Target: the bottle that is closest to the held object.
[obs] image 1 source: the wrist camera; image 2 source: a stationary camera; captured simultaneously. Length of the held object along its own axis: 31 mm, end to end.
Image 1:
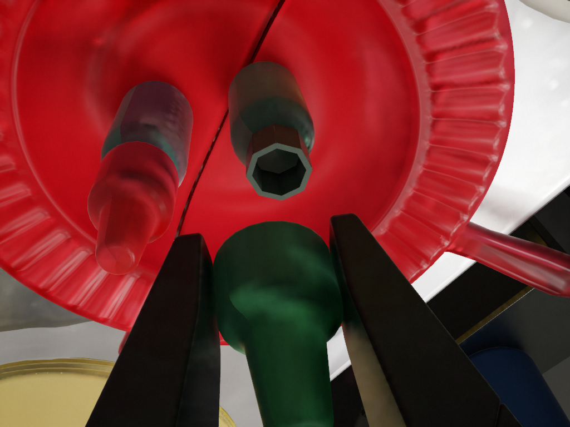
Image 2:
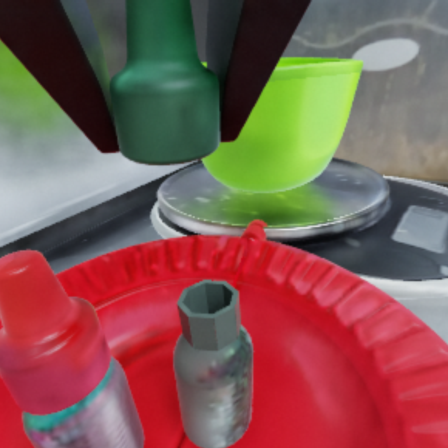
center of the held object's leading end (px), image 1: (271, 260)
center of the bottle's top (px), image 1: (278, 172)
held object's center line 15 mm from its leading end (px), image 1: (278, 332)
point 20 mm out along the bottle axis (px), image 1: (284, 220)
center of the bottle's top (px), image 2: (207, 297)
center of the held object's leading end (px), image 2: (171, 149)
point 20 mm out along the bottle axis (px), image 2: (198, 227)
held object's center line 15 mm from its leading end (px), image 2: (160, 66)
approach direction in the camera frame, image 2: [0.05, 0.87, 0.49]
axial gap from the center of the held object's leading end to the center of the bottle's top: 0.037 m
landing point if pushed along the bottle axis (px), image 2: (194, 291)
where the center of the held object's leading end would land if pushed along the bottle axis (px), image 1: (264, 160)
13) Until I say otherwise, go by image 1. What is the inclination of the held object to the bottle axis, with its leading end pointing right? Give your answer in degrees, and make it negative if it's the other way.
-1
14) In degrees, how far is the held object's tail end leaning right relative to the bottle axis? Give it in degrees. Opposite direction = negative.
1
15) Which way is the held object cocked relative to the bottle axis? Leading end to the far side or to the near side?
near side
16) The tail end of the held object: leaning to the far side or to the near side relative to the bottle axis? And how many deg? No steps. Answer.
6 degrees to the far side
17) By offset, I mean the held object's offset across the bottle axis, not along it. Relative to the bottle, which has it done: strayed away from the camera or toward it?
toward
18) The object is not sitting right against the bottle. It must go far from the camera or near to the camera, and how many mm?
Far from the camera, by 4 mm.
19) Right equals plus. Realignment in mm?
3 mm
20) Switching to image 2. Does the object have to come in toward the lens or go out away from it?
in
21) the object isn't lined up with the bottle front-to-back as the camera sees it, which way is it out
back, away from the camera
